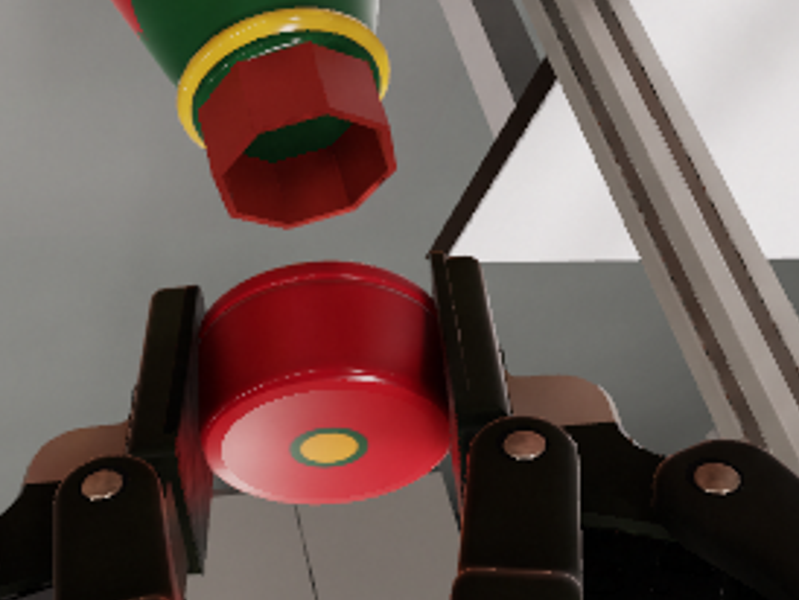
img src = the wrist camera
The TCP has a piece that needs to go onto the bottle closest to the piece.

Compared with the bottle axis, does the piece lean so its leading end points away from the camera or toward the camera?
Away
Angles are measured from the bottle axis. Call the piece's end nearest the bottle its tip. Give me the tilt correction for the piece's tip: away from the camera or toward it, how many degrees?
Toward the camera, 8.2°
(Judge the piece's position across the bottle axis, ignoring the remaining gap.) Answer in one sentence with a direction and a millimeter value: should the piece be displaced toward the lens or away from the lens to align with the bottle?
It should be displaced 1.2 mm toward the lens.
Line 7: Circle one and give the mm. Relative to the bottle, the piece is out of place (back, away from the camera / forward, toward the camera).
Back, away from the camera, 1.2 mm
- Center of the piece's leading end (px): (320,334)
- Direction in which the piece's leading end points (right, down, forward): [-0.06, -0.77, 0.64]
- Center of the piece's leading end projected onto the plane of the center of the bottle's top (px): (281,184)
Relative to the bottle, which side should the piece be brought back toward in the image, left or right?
Right
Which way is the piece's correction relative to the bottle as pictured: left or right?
Right
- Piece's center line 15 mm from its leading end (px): (327,423)
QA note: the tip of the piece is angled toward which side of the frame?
Right
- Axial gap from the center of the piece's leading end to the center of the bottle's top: 27.9 mm
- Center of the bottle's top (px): (307,172)
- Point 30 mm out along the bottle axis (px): (352,335)
